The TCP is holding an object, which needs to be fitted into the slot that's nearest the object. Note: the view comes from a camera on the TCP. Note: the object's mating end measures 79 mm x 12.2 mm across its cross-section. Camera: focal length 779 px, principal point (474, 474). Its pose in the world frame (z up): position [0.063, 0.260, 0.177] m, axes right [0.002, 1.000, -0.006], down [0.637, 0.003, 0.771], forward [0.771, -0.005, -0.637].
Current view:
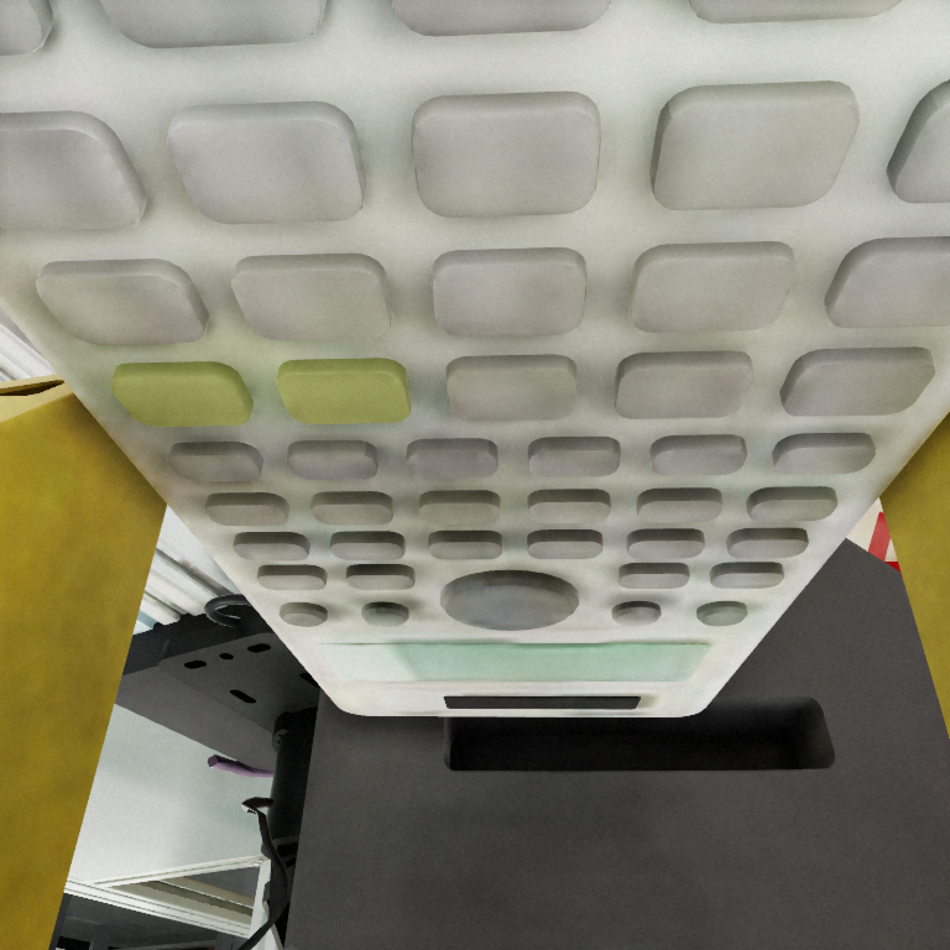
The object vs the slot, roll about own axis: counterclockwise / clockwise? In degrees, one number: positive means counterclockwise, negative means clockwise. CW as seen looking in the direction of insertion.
-1

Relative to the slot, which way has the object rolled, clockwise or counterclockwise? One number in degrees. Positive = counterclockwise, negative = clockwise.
-1

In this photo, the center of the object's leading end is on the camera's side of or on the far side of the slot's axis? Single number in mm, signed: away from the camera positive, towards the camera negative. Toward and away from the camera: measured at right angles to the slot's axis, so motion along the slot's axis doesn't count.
3

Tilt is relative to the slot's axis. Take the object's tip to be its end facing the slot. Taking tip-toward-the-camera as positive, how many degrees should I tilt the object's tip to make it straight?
9 degrees

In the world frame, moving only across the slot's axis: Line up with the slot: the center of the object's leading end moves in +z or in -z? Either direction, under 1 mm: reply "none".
+z

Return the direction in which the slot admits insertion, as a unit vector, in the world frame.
[1.00, 0.03, 0.00]

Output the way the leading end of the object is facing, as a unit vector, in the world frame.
[0.99, 0.05, -0.16]

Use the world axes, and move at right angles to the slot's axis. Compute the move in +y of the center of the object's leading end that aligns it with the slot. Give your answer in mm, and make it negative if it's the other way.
25

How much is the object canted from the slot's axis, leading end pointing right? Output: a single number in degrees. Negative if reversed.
-1

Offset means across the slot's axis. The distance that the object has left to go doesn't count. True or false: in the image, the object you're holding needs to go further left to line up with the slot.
False

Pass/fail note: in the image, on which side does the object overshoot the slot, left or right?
Left
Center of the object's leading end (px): (518, 691)
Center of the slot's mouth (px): (634, 733)
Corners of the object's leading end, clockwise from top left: (360, 665), (679, 666), (686, 719), (356, 717)
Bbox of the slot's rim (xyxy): [442, 696, 839, 772]
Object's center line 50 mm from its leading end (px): (517, 613)
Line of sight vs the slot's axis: 23°
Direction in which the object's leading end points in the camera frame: [0.05, 0.50, 0.86]
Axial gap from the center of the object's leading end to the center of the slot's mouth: 2 mm
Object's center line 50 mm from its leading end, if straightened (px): (520, 570)
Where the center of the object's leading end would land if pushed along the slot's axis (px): (518, 695)
